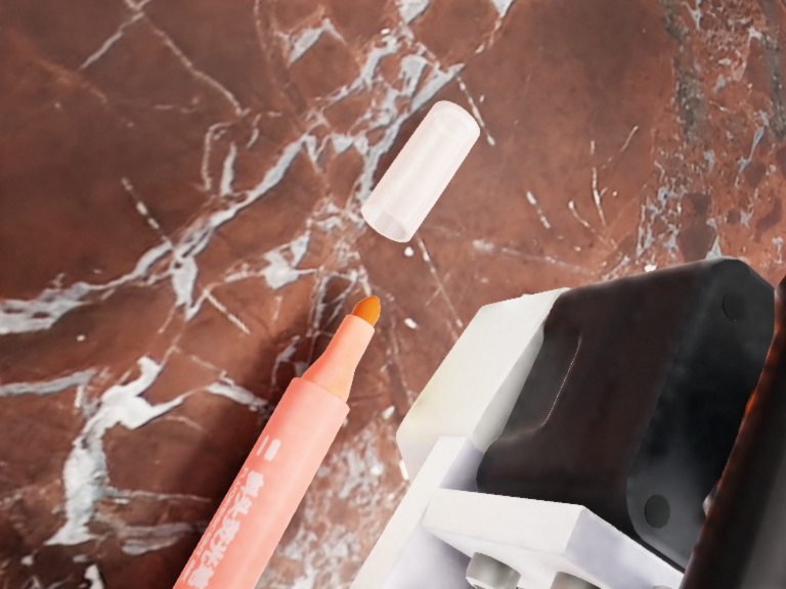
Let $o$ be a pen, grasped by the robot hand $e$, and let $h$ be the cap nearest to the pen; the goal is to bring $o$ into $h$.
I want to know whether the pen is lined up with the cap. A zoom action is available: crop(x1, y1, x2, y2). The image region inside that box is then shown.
crop(270, 200, 510, 440)
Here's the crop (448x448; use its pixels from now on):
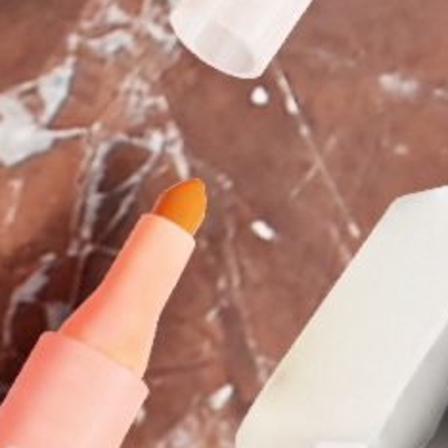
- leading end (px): x=194, y=183
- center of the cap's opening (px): x=216, y=44
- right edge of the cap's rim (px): x=251, y=68
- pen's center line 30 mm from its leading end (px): x=80, y=389
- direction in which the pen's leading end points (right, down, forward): [0.45, -0.83, 0.33]
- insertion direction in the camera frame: [0.51, -0.79, 0.35]
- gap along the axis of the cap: 18.8 mm
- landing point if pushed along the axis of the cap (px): x=269, y=70
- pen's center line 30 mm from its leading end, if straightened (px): x=65, y=379

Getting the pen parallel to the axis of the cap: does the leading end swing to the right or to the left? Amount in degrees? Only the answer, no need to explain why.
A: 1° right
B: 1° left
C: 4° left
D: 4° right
D

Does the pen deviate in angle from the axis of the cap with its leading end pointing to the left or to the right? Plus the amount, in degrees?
left, 4°

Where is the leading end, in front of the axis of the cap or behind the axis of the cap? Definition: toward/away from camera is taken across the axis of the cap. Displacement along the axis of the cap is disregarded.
in front

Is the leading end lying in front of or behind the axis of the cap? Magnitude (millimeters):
in front, 2.5 mm

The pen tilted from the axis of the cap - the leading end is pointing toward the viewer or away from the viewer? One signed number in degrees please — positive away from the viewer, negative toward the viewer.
-1
